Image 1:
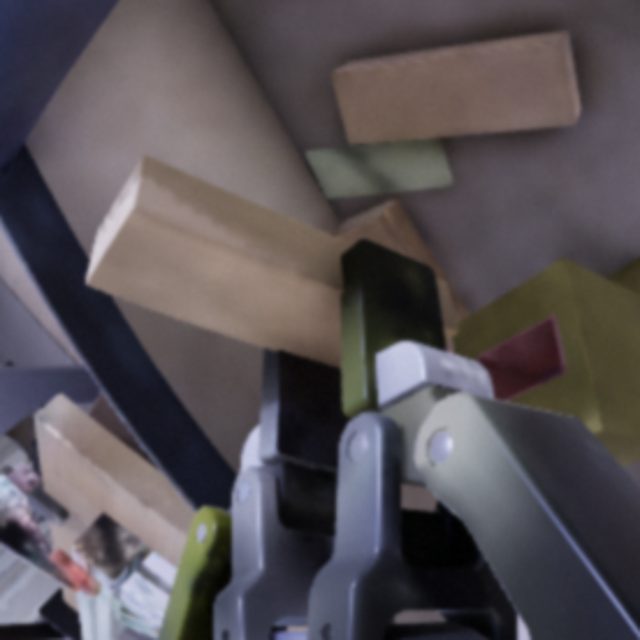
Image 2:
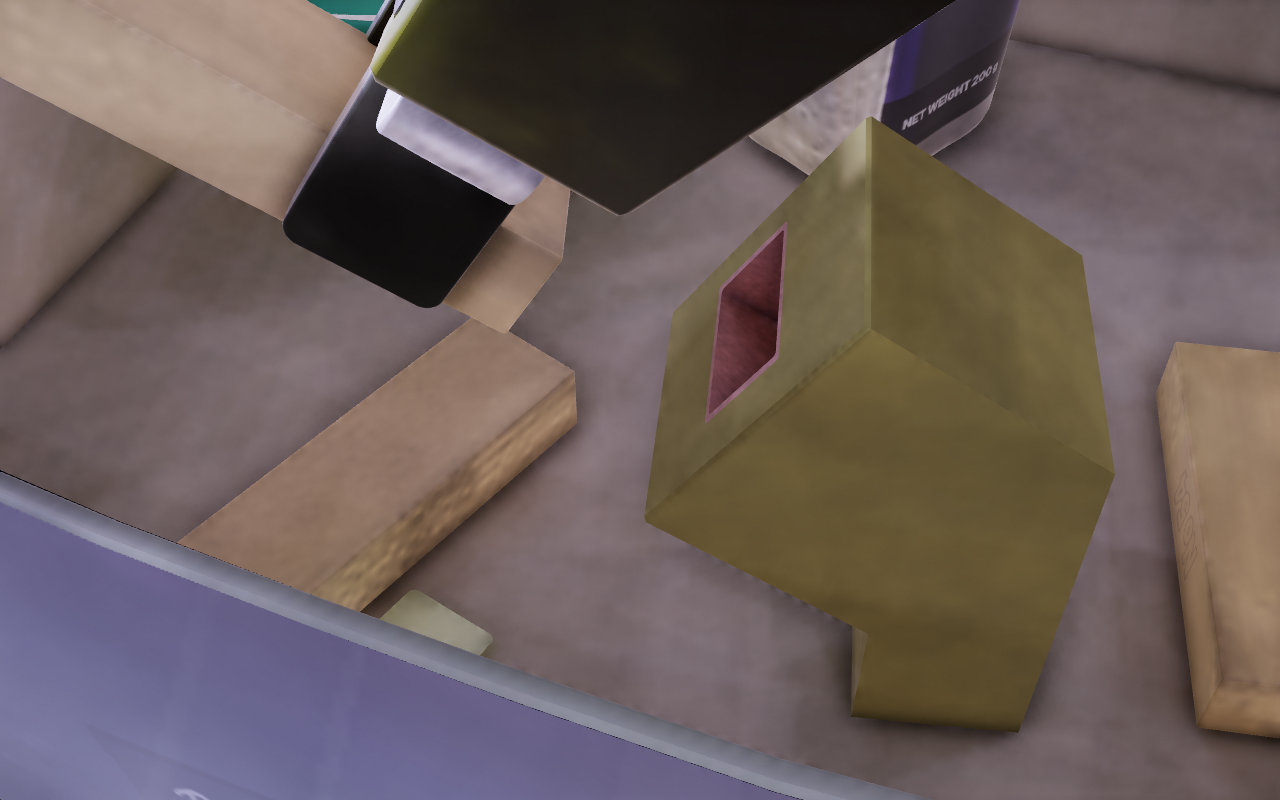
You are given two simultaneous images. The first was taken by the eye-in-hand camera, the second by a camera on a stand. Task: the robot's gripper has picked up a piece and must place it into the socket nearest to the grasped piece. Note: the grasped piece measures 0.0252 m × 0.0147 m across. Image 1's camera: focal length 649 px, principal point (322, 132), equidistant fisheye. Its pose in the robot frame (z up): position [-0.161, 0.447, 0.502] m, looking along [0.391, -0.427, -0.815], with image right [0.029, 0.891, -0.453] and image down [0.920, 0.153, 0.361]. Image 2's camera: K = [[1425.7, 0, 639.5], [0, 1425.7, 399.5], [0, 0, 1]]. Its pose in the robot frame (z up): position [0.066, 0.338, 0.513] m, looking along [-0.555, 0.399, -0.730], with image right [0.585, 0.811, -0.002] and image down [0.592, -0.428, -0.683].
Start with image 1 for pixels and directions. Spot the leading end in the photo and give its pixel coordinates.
(418, 334)

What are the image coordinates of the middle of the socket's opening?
(518, 364)

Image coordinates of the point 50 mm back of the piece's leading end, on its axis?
(229, 267)

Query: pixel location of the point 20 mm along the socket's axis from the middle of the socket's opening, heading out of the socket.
(466, 348)

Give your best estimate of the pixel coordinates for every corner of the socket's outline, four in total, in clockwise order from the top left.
(479, 357), (551, 317), (563, 371), (486, 407)

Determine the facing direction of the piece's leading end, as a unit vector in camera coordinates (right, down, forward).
[0.83, 0.41, 0.39]

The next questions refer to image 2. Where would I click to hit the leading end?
(541, 241)

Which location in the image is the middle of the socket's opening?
(746, 320)

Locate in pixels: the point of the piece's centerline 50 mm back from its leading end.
(185, 49)

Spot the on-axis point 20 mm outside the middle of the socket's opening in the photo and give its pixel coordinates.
(629, 252)

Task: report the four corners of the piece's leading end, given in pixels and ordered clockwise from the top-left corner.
(576, 152), (563, 259), (505, 336), (522, 226)

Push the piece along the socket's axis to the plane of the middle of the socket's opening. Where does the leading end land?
(734, 350)

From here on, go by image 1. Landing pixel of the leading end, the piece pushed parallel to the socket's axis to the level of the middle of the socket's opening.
(505, 361)

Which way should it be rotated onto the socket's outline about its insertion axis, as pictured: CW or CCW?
CW

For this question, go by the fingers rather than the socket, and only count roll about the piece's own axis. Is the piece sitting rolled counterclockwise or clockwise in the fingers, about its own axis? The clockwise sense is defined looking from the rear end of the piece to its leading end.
counterclockwise

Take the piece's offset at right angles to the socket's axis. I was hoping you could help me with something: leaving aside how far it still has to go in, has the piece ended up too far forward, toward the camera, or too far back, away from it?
back

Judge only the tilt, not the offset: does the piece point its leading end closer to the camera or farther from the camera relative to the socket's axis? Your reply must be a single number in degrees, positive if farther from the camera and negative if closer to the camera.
-1.1

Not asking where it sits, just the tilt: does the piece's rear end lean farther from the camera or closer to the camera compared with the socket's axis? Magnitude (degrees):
farther, 1.1°

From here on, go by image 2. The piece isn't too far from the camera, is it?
No, it isn't.

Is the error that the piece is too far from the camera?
No
